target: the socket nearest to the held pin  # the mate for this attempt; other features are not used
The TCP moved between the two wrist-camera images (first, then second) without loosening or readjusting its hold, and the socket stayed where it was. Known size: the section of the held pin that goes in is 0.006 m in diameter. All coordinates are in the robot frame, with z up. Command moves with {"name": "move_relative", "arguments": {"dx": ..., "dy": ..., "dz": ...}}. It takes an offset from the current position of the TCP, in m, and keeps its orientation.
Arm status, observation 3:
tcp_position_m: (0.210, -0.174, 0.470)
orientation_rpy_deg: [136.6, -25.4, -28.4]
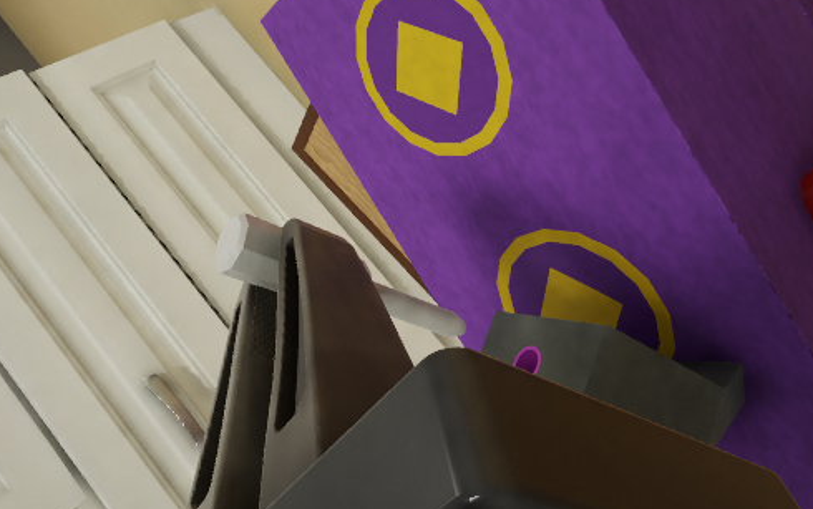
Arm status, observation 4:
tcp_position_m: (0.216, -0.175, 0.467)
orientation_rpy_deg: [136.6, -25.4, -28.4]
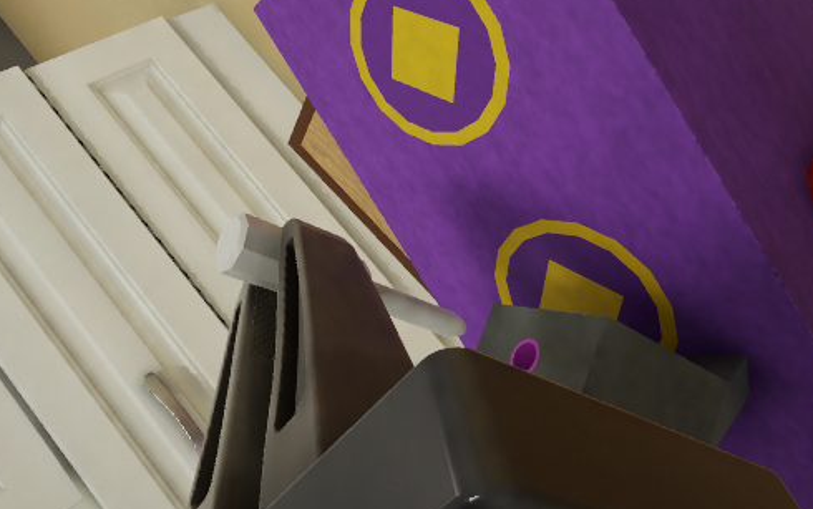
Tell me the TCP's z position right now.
0.467 m
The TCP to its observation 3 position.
{"name": "move_relative", "arguments": {"dx": -0.006, "dy": 0.001, "dz": 0.003}}
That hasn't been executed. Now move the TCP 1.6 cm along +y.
{"name": "move_relative", "arguments": {"dx": 0.000, "dy": 0.016, "dz": 0.000}}
